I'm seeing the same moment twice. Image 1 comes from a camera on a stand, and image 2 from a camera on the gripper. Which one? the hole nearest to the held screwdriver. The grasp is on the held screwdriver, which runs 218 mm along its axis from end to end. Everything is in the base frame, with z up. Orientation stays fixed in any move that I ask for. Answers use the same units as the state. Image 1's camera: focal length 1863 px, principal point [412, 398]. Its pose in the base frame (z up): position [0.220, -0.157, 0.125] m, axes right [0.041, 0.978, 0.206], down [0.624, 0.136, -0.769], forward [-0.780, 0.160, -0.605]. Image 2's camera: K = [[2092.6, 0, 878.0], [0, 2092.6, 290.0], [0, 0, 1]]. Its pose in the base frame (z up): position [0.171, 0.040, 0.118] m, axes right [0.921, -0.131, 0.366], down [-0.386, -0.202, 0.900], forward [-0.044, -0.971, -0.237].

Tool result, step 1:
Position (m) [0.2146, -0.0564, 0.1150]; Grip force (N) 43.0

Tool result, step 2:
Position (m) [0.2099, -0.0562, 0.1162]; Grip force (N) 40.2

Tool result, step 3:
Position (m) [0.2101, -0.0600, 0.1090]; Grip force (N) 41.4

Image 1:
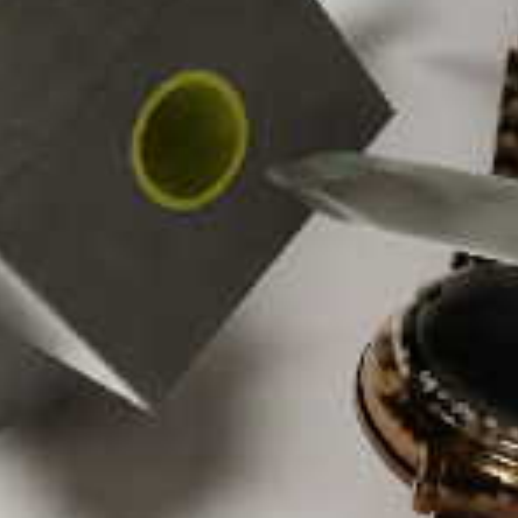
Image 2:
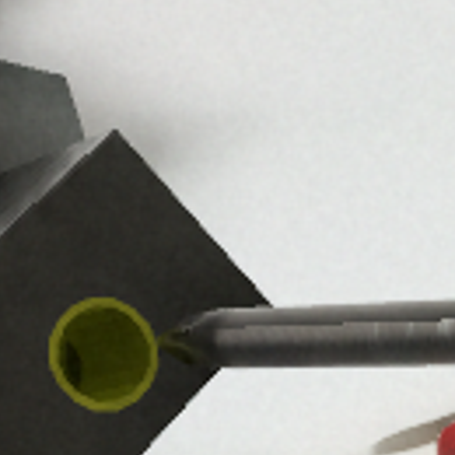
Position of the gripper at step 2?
[0.2099, -0.0562, 0.1162]
